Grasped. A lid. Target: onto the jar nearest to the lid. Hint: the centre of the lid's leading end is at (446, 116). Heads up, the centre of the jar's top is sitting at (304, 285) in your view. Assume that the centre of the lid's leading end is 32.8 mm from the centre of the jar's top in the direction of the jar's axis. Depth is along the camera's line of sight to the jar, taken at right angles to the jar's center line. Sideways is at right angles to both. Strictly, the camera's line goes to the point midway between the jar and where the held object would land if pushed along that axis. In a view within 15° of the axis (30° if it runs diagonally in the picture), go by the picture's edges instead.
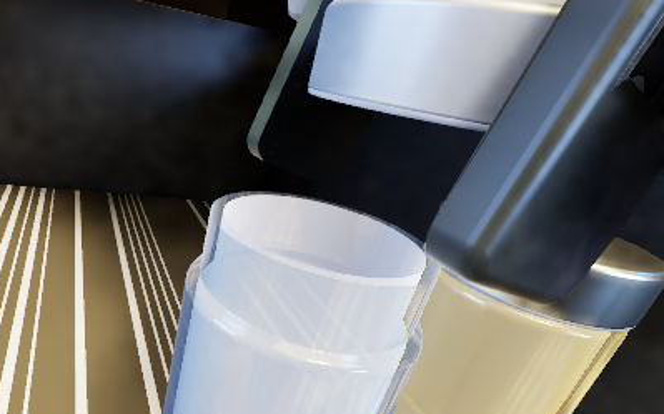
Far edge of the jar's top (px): (323, 249)
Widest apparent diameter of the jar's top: 240 px
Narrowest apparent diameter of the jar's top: 103 px
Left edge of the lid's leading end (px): (309, 91)
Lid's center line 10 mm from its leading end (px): (471, 46)
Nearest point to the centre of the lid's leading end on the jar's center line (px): (360, 100)
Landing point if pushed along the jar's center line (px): (377, 293)
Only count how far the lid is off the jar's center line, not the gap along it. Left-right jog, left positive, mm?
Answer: 12.7 mm
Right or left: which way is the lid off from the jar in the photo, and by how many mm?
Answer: Right, 12.7 mm
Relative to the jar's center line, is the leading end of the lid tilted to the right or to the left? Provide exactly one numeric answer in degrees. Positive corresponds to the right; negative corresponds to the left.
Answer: 1
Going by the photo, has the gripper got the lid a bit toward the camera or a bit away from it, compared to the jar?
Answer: A bit away from the camera, 7.2 mm.
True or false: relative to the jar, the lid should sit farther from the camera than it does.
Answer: False
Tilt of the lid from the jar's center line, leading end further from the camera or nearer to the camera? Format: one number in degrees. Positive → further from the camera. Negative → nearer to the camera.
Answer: 1
